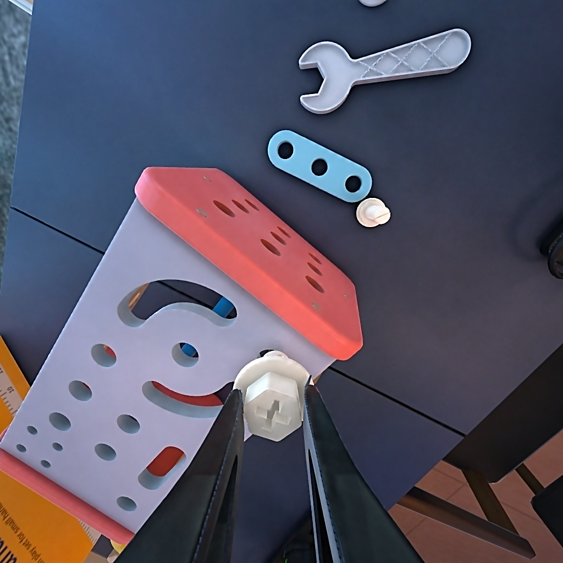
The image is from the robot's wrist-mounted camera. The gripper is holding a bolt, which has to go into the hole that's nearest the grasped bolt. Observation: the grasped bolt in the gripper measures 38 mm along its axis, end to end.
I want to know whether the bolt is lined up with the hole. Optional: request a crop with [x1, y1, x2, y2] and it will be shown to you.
[190, 310, 350, 470]
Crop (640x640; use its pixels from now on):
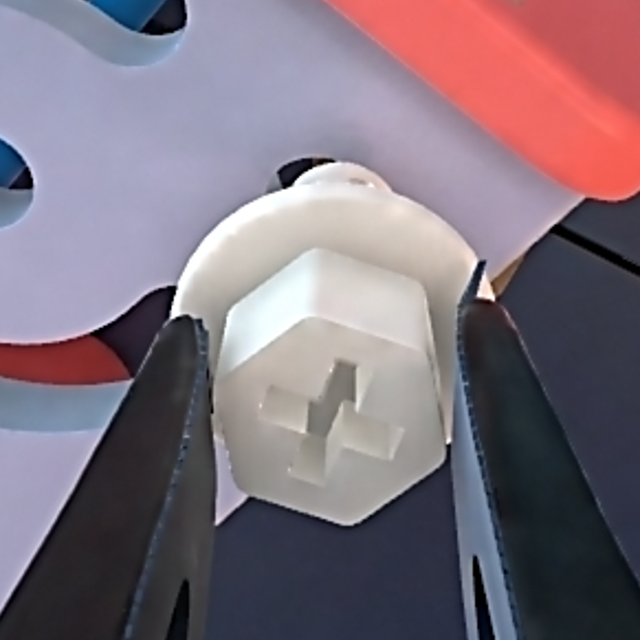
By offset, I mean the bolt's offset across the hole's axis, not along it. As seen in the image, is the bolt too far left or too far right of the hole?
Too far right
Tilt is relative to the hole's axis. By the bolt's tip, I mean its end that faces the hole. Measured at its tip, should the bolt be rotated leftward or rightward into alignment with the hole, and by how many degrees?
Rightward, 6°
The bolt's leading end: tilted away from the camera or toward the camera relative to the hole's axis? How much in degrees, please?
Away, 7°
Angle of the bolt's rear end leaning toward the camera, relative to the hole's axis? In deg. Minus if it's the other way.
7
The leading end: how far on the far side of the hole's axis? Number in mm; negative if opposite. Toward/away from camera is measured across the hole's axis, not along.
-5
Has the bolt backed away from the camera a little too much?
No
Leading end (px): (337, 204)
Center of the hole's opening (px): (320, 209)
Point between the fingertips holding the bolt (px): (334, 348)
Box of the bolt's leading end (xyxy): [286, 157, 389, 251]
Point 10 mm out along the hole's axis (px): (306, 258)
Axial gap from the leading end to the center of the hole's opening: 4 mm
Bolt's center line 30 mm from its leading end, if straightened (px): (289, 387)
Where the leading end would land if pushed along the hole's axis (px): (343, 184)
